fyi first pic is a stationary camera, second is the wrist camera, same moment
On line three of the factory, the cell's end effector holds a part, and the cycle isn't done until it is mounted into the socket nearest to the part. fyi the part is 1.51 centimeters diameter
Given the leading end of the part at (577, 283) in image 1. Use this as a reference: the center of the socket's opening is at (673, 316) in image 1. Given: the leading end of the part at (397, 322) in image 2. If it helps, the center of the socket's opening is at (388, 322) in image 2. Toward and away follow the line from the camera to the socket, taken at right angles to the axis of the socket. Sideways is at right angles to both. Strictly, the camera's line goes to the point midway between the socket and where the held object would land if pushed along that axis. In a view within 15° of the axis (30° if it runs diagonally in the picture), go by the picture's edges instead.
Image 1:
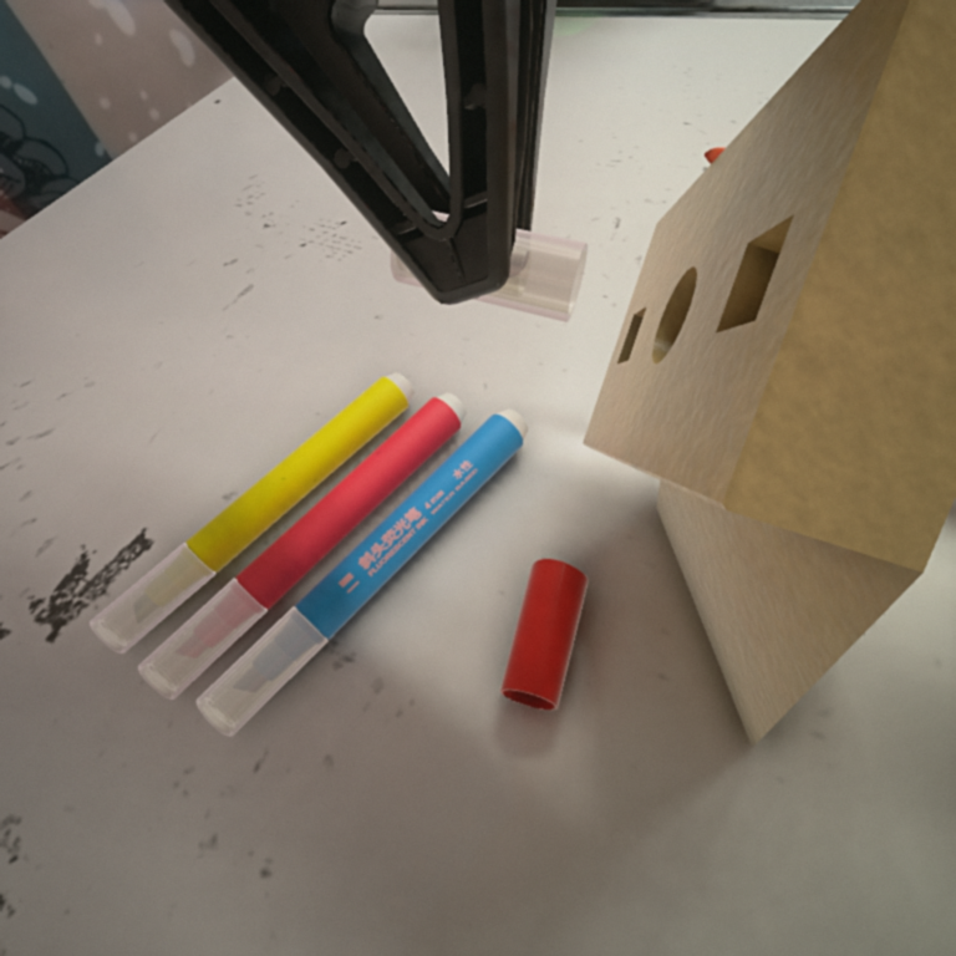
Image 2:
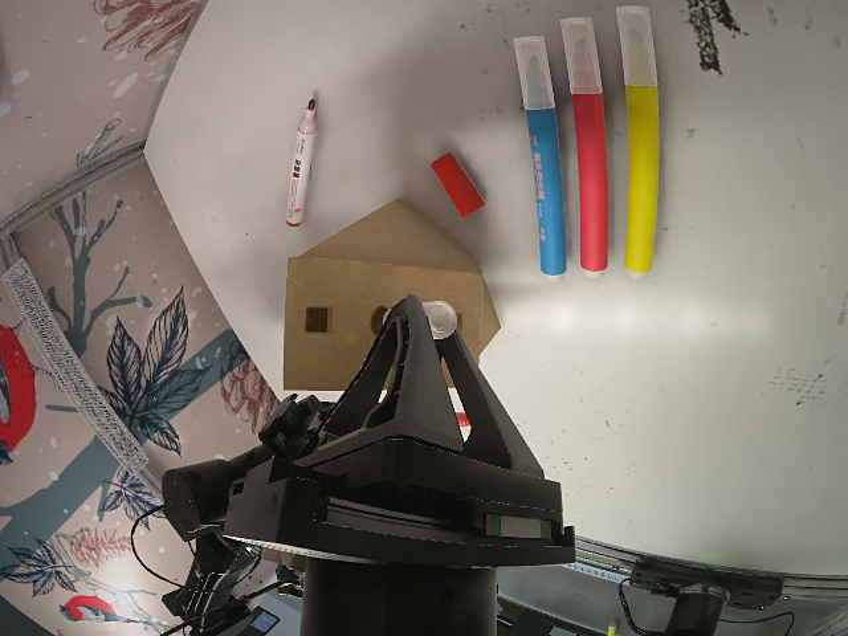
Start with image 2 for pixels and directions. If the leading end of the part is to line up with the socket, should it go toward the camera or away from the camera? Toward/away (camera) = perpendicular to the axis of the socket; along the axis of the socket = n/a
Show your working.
Image 2: leading end at (397, 322), socket at (388, 322)
Image 1: leading end at (577, 283), socket at (673, 316)
Let g be the gap along the axis, d the offset away from image 2's camera, and s the offset downward in image 2
s ≈ 0.0 mm
In image 2 it looks 4.1 mm out along the axis: 0.28 g + 0.96 d = 4.1
In image 1 it looks 19.4 mm out along the axis: 0.97 g + 0.22 d + 0.05 s = 19.4
Solving: g = 20.4 mm, d = -1.7 mm
Final answer: Away
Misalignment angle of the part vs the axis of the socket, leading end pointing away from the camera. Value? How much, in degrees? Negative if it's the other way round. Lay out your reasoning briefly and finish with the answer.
Leading end at (397, 322)
30 mm back along its center line: (432, 320)
If it were straight, that would be at (420, 323)
The difference has a component of 13.1 px away from the camera
At about 2.34 px/mm, that's 13.1 / 2.34 = 5.6 mm
Its tail end leans asin(5.6 / 30) = 11° that way, so its leading end points toward the camera
Final answer: -11
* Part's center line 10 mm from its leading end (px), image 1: (528, 272)
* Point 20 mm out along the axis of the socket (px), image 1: (577, 285)
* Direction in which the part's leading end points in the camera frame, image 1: [0.95, 0.27, -0.18]
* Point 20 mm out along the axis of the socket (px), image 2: (400, 323)
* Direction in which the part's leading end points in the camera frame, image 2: [-0.54, 0.05, 0.84]
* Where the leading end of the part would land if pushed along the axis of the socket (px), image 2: (385, 322)
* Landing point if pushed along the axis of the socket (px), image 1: (675, 315)
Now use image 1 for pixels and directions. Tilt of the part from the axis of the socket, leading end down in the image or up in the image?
Up
